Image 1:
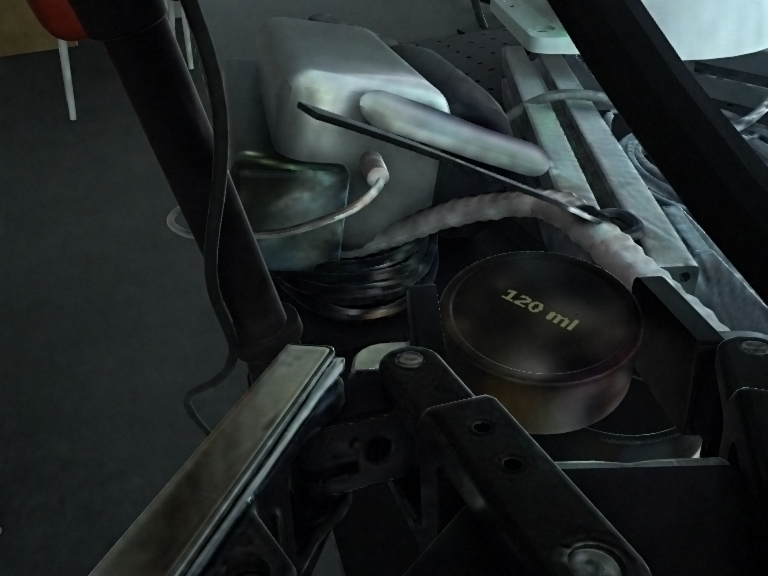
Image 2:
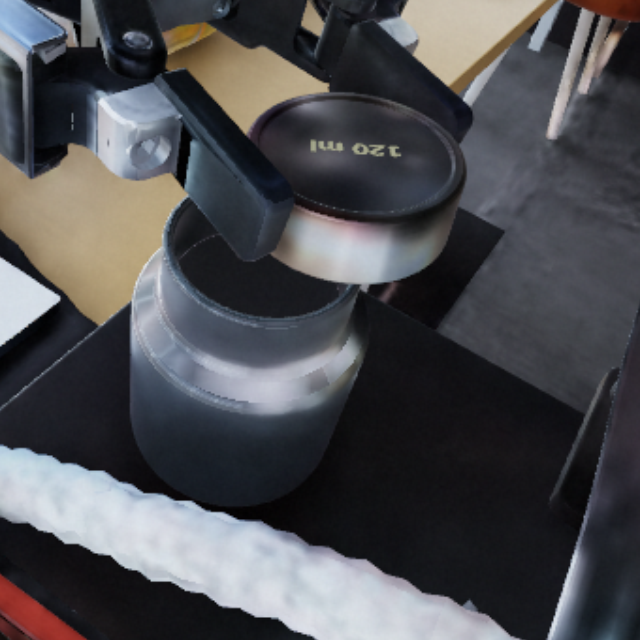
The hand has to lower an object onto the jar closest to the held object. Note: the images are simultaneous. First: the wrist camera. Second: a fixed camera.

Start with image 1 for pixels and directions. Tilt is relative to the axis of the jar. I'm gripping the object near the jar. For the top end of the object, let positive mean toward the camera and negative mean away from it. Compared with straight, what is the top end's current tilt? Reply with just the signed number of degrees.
4
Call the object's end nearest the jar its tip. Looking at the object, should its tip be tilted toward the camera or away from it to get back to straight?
toward
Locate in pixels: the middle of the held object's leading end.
(532, 358)
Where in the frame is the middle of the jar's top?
(616, 371)
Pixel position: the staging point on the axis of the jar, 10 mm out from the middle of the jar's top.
(620, 339)
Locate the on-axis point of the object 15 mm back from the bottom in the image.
(538, 313)
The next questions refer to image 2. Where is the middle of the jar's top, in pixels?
(266, 240)
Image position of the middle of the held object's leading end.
(345, 209)
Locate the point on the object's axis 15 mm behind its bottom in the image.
(354, 154)
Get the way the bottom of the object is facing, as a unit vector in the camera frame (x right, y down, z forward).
[-0.07, 0.72, 0.69]
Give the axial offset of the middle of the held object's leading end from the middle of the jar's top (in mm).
2.9 mm
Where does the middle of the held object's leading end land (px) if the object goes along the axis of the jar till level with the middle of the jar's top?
(342, 219)
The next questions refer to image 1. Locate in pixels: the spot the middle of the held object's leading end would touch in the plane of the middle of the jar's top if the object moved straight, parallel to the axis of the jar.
(532, 367)
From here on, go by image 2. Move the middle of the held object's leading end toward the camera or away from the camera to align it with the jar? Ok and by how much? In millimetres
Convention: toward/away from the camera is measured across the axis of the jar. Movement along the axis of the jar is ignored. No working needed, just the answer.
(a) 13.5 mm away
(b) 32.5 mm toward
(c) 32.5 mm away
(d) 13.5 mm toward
d
